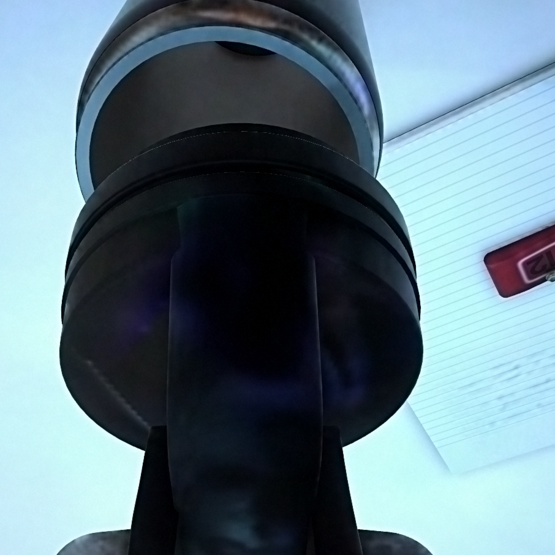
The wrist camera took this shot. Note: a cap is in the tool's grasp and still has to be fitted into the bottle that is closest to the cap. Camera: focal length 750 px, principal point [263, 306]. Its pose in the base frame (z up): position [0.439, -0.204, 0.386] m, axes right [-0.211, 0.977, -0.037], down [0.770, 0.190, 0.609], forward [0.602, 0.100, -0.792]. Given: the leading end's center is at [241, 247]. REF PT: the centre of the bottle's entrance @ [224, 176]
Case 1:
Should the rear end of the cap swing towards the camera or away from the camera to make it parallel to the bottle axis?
towards
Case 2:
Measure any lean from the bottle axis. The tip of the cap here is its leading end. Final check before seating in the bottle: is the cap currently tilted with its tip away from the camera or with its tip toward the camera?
It is tilted with its tip 9.7° toward the camera.
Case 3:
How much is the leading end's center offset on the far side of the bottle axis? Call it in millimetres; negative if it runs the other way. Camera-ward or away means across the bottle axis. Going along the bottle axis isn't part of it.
4.3
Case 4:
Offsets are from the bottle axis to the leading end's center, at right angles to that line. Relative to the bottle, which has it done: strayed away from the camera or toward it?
away
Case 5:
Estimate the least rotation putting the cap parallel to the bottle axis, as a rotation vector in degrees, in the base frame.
[6, -9, 0]
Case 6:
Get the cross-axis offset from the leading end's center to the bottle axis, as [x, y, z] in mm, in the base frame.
[-3.8, -6.9, 0.0]
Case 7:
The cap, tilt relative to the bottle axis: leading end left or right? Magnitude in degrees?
left, 5.1°
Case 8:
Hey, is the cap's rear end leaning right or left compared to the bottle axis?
right
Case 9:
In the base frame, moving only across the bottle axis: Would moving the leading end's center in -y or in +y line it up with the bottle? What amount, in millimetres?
-y, 6.9 mm
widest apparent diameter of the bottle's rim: 273 px
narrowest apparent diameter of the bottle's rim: 242 px
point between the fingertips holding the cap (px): [243, 462]
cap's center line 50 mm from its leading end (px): [243, 427]
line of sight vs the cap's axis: 43.4°
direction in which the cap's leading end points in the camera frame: [-0.03, -0.74, 0.67]
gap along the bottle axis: 25.7 mm
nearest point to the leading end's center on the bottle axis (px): [215, 228]
